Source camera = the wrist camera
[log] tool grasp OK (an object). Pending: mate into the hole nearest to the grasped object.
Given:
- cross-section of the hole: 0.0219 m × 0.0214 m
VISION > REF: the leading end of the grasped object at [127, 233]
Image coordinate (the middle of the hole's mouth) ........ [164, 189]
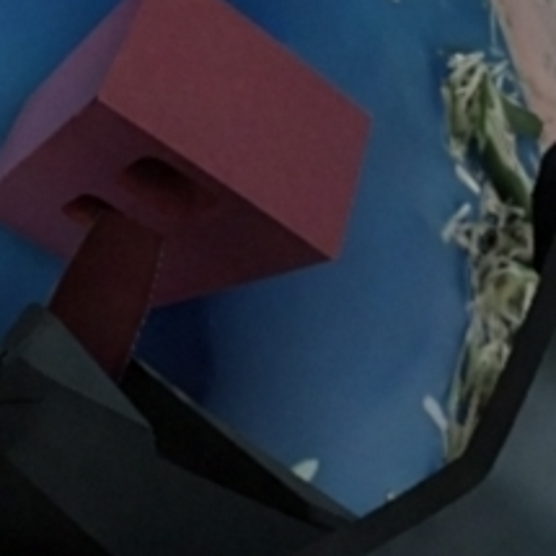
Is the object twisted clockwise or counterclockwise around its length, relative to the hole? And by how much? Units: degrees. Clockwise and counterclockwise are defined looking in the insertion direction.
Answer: Counterclockwise, 14 degrees
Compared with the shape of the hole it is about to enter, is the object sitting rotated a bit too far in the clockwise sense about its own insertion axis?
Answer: No
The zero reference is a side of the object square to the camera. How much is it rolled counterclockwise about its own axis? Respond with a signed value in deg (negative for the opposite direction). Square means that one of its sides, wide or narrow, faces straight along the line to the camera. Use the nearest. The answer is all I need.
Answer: -6
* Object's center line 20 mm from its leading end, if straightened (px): [93, 310]
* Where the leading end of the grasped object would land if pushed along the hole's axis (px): [149, 179]
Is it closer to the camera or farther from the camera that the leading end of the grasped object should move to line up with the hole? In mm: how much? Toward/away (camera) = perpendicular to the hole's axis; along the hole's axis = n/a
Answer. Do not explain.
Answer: Farther, 1.6 mm
